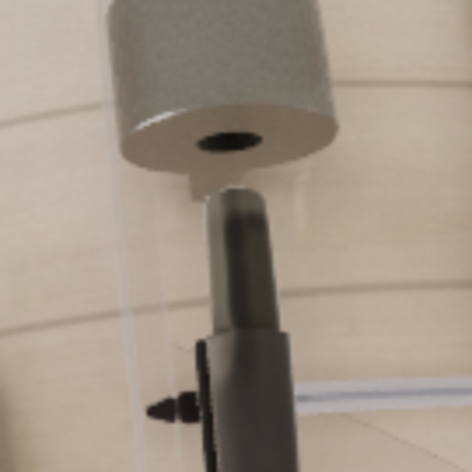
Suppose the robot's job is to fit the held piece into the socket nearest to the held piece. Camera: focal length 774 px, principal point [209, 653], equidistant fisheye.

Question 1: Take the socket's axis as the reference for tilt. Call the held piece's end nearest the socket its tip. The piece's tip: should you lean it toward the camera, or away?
toward

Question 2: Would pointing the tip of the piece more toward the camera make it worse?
No
